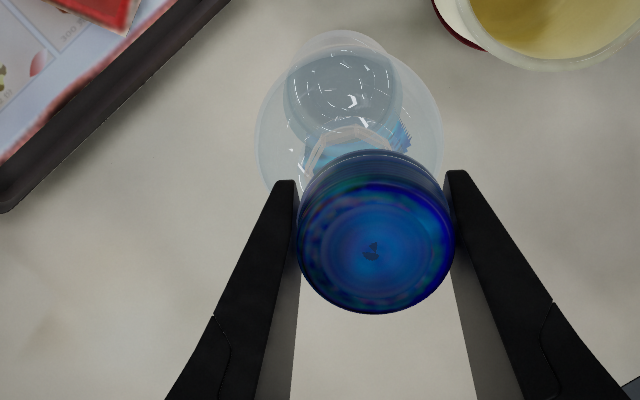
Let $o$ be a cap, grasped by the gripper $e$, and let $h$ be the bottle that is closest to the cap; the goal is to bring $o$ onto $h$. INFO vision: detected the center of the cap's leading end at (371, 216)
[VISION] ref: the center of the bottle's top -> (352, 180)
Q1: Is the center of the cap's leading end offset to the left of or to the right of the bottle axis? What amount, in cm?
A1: Right, 0.33 cm
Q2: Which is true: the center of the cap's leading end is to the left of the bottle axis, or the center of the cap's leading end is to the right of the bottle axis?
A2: Right
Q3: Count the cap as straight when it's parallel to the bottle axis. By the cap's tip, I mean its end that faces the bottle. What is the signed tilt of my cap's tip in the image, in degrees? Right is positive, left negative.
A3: 2°
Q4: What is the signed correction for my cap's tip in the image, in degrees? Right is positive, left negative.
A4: -2°
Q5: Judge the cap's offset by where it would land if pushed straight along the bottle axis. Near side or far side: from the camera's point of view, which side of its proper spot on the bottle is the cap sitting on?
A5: Near side
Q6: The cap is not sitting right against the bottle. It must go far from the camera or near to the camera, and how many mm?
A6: Far from the camera, by 2.2 mm.
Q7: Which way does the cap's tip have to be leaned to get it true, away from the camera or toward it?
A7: Away
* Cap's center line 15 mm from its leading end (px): (375, 251)
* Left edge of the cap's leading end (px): (300, 226)
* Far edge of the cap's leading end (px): (381, 276)
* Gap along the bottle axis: 3.43 cm
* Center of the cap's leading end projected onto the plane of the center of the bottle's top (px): (363, 171)
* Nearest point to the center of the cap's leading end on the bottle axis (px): (358, 227)
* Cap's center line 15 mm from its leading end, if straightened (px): (377, 244)
